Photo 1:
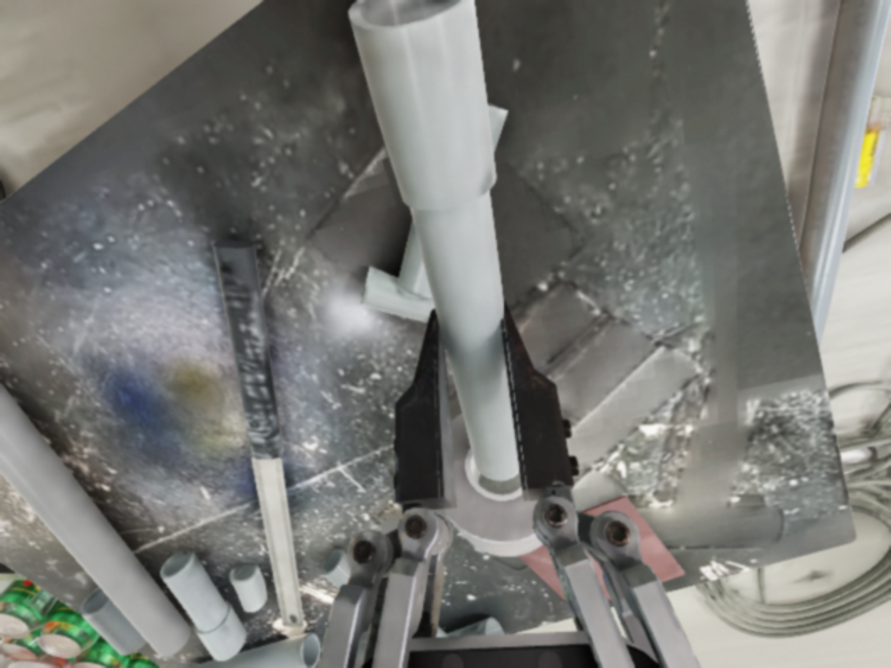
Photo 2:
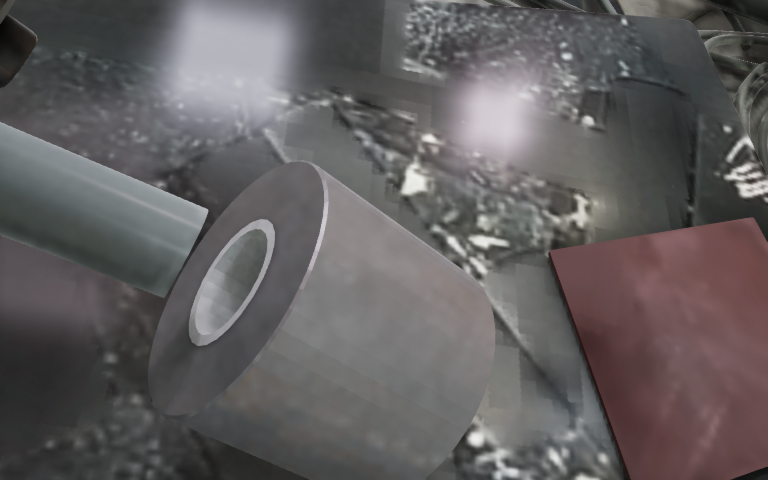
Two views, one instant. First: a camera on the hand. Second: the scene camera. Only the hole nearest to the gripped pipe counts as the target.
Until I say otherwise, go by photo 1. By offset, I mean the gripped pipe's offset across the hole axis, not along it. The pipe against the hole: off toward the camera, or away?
toward the camera

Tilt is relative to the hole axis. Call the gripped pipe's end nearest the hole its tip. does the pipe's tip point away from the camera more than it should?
no
